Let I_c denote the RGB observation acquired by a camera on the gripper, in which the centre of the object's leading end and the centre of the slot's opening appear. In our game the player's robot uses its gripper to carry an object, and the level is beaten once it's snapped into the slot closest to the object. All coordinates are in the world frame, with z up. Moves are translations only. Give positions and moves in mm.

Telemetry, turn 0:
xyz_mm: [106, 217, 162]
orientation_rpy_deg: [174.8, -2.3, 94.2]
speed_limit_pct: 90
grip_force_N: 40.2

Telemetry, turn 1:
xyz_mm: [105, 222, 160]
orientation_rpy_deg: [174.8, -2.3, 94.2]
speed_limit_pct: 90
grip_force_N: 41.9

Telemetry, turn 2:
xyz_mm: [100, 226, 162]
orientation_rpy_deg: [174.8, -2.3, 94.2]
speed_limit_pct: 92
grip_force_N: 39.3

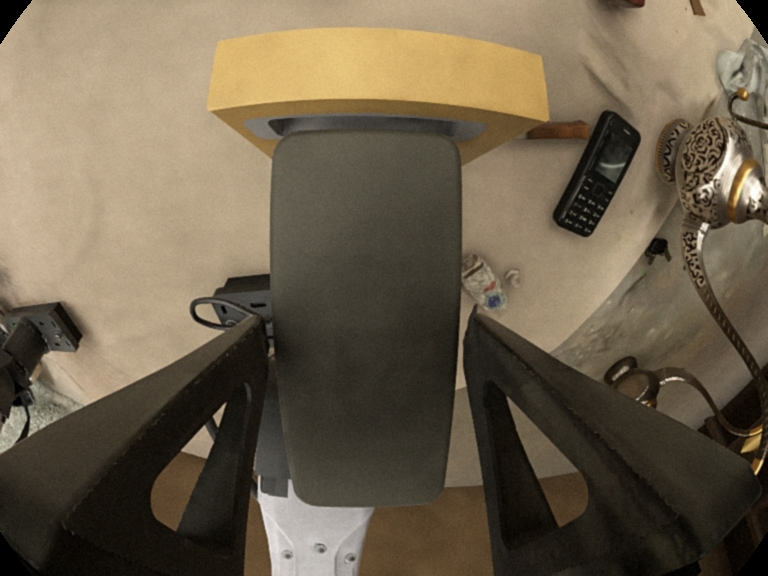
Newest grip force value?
39.3 N

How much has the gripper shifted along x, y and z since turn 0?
[-6, 9, 0]
